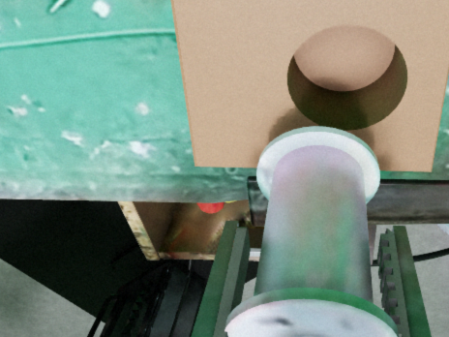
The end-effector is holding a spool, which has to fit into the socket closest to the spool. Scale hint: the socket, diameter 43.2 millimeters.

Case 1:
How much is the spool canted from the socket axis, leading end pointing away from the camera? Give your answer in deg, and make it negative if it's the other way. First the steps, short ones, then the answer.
Leading end at [318, 173]
30 mm back along its center line: [315, 253]
If it were straight, that would be at [316, 247]
The difference has a component of 6.6 px away from the camera
At about 2.49 px/mm, that's 6.6 / 2.49 = 2.7 mm
Its tail end leans asin(2.7 / 30) = 5° that way, so its leading end points toward the camera
So: -5
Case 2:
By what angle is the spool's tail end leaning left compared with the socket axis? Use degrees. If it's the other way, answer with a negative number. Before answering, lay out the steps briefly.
Leading end at [318, 173]
30 mm back along its center line: [315, 253]
If it were straight, that would be at [316, 247]
The difference has a component of 1.4 px left
At about 3.56 px/mm, that's 1.4 / 3.56 = 0.4 mm
Its tail end leans asin(0.4 / 30) = 1° that way, so its leading end points right
So: 1
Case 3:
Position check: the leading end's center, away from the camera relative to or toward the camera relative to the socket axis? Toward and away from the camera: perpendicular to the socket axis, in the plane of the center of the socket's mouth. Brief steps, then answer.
Leading end at [318, 173], socket at [347, 80]
Gap along the axis ≈ 19.4 mm
Pushed straight in, it lands at [318, 138]
Its miss has a component of 56.8 px away from the camera
Scale that way ≈ 2.26 px/mm
Offset = 56.8 / 2.26 = 25.1 mm
So: Away
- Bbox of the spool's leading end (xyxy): [257, 126, 378, 213]
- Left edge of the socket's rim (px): [287, 82]
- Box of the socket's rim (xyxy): [287, 24, 407, 130]
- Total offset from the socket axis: 27.5 mm
